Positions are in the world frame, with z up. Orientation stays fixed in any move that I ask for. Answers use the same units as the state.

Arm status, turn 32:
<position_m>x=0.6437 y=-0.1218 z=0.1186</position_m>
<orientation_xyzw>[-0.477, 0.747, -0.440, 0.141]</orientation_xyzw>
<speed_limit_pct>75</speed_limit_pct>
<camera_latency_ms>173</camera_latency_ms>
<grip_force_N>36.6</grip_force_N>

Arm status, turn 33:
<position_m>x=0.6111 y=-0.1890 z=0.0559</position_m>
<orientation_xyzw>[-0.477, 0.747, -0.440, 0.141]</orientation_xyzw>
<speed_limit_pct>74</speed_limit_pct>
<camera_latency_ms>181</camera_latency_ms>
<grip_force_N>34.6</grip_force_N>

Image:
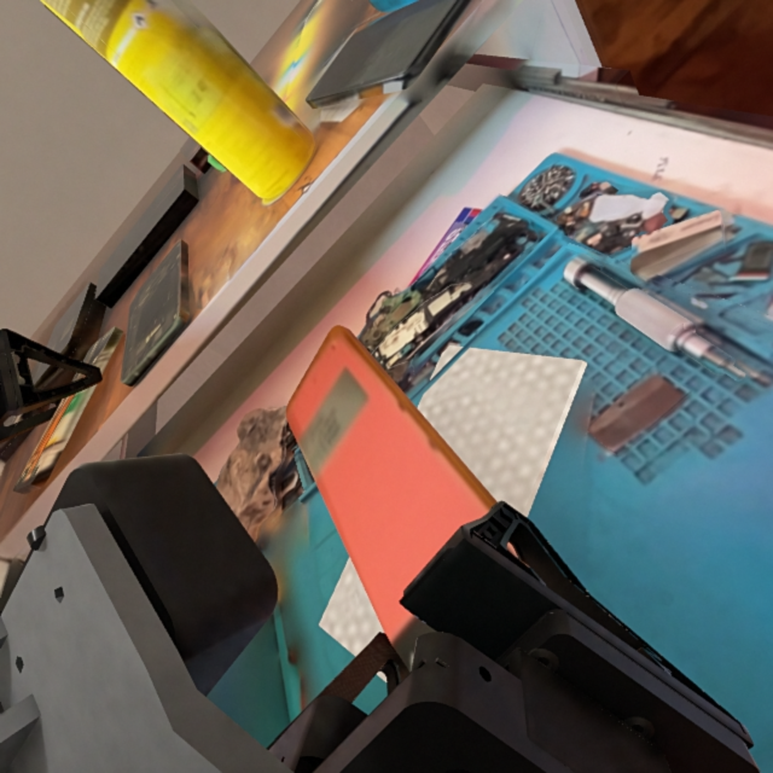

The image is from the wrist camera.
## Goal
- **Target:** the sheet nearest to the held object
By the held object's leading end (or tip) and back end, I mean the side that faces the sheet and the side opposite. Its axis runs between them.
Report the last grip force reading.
34.6 N

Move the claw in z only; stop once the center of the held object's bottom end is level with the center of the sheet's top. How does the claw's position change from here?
x=0.0000 y=0.0000 z=-0.0531
